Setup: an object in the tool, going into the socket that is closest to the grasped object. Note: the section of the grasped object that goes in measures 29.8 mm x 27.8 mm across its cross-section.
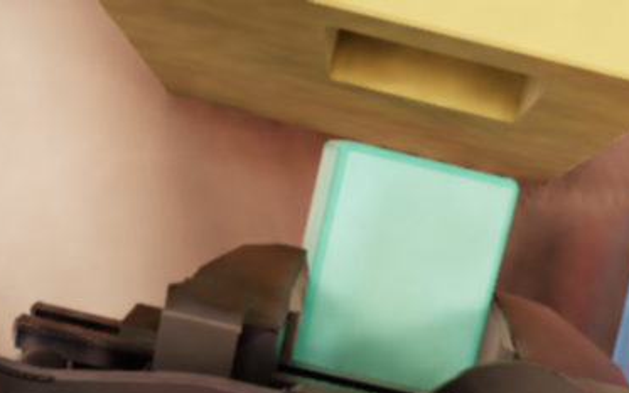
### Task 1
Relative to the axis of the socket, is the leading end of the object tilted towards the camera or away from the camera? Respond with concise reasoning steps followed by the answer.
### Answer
If it were straight, the object would be seen about 80° from end-on
It's seen about 89° from end-on
Its back end leans 89 - 80 = 9° away from the camera, so its leading end points towards the camera
Answer: towards
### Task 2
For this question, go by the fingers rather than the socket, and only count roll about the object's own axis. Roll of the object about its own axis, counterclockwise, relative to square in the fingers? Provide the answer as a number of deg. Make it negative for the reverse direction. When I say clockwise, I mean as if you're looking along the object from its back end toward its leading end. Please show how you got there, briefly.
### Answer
Across its leading end, its midline runs from (332, 137) to (500, 177)
Square in the fingers, that would run from (332, 137) to (502, 178)
So it's rolled about 8° clockwise
Answer: -8
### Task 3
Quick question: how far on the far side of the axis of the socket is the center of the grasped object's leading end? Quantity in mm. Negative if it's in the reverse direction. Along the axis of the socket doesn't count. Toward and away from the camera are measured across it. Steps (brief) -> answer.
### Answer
Leading end at (417, 157), socket at (429, 79)
Gap along the axis ≈ 10.5 mm
Pushed straight in, it lands at (432, 97)
Its miss has a component of 17.0 px away from the camera
Scale that way ≈ 1.49 px/mm
Offset = 17.0 / 1.49 = 11.4 mm
Answer: 11.4
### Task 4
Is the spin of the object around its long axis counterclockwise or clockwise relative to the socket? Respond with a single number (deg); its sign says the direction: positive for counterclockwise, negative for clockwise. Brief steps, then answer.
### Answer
Across its leading end, its midline runs from (332, 137) to (500, 177)
Matched to the socket, that would run from (332, 137) to (502, 178)
So it's rolled about 8° clockwise
Answer: -8
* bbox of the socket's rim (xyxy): [324, 24, 554, 124]
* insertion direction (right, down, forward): [0.23, -0.97, -0.02]
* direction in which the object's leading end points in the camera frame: [0.23, -0.96, -0.17]
